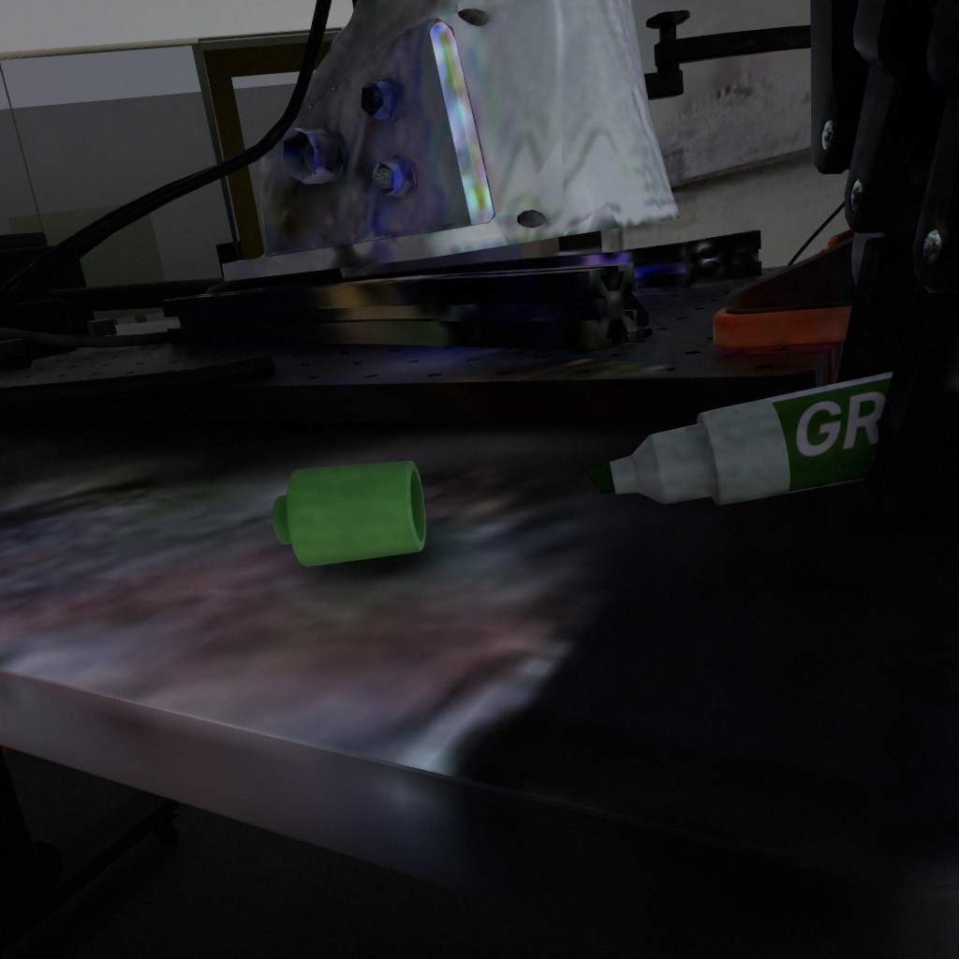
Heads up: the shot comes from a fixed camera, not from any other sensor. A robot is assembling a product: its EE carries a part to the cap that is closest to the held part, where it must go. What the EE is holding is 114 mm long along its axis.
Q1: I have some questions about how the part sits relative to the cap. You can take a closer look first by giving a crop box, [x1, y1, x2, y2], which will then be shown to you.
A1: [250, 260, 760, 770]
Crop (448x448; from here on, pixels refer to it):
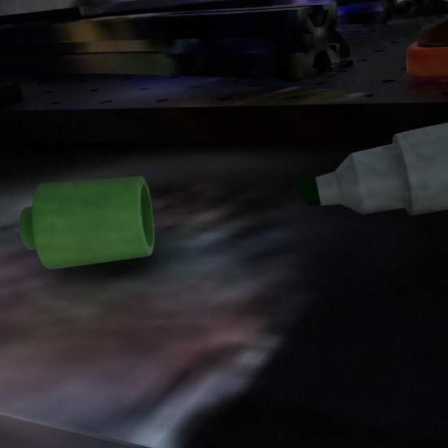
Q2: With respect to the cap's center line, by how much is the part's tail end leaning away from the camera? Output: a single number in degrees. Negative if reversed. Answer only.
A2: -3
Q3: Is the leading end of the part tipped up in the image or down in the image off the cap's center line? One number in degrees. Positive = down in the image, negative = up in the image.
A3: 5
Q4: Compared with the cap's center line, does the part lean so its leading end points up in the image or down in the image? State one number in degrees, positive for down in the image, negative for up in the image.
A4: 5
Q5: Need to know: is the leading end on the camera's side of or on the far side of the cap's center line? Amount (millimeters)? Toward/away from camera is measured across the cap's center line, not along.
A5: camera's side, 1.6 mm
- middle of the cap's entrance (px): (147, 215)
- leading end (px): (296, 193)
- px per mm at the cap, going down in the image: 4.7
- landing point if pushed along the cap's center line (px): (145, 209)
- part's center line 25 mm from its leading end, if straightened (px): (418, 180)
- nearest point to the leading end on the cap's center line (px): (297, 200)
